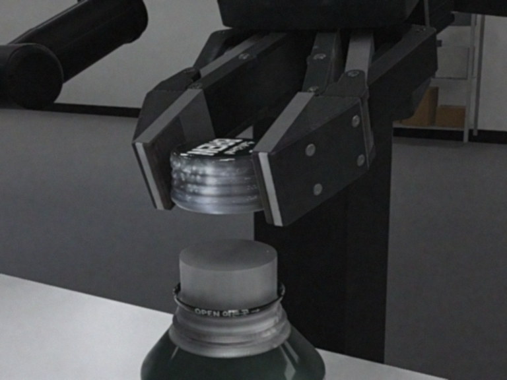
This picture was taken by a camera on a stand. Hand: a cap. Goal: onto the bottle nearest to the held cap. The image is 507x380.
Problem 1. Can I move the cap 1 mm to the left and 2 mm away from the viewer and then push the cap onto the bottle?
Yes. It's already straight, so go ahead.
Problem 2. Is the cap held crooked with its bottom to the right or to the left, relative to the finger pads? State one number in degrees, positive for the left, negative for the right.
0
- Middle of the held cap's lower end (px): (228, 199)
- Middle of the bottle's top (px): (228, 253)
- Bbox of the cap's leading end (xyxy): [171, 185, 285, 215]
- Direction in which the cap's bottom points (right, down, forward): [0.02, 0.97, 0.25]
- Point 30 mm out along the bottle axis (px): (226, 168)
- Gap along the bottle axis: 20 mm
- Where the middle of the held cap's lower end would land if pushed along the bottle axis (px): (229, 255)
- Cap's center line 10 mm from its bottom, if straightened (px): (228, 170)
